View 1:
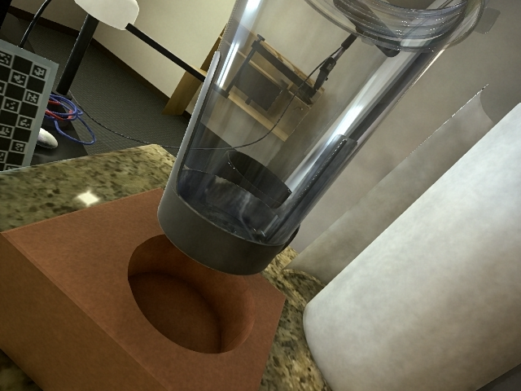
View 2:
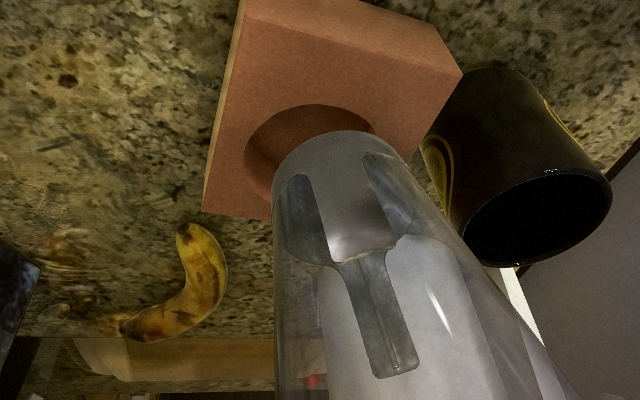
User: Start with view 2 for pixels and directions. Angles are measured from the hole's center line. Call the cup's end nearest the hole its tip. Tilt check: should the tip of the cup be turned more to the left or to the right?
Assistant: right

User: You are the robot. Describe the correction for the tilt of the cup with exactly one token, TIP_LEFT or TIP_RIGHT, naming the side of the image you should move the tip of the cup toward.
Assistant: TIP_RIGHT

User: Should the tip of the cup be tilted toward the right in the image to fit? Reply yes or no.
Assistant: yes

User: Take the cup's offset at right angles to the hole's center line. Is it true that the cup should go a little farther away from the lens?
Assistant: Yes

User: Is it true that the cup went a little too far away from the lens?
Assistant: No

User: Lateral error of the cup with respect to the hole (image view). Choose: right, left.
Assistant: Right

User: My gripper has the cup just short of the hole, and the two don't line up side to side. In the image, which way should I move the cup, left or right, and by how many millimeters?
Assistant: Left, 10.9 mm

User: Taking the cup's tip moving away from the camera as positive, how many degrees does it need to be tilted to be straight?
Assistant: -6.0°
